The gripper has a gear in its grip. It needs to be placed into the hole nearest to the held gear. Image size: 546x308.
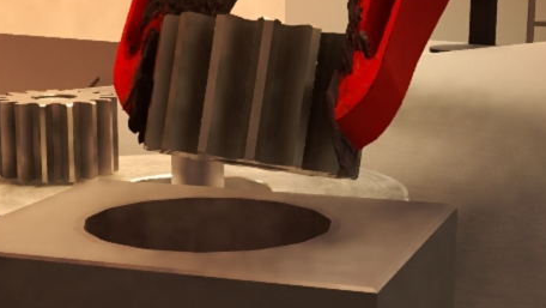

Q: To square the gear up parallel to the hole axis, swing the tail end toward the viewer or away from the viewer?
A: toward

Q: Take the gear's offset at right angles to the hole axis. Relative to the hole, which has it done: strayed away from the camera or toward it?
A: away

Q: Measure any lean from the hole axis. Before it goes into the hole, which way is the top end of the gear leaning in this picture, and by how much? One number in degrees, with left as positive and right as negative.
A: -8.3°

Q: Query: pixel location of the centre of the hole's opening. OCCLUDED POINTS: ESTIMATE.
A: (207, 222)

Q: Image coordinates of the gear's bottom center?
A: (249, 164)

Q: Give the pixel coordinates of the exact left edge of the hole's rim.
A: (83, 222)

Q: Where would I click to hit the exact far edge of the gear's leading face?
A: (245, 167)

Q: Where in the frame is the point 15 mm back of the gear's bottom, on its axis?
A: (261, 87)

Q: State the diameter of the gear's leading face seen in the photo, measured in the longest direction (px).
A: 217

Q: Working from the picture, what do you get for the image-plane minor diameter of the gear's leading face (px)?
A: 8

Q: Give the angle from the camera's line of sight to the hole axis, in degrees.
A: 77.3

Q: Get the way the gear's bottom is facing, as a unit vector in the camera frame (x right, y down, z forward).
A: [-0.14, 0.99, 0.04]

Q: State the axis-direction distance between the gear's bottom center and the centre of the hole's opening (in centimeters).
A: 0.98

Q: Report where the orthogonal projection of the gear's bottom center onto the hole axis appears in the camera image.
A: (207, 171)

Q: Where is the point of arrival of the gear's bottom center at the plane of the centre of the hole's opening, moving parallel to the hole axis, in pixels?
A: (249, 214)
